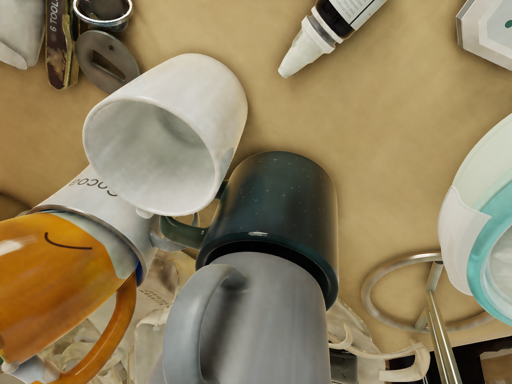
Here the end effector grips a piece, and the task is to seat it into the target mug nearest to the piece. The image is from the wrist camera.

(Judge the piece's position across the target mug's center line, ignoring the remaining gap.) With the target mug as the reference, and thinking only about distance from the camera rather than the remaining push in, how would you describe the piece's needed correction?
Further from the camera
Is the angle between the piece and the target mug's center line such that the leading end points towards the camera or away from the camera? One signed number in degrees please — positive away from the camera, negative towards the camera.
0
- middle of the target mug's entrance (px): (263,286)
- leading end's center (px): (261,290)
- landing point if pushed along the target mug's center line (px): (263,281)
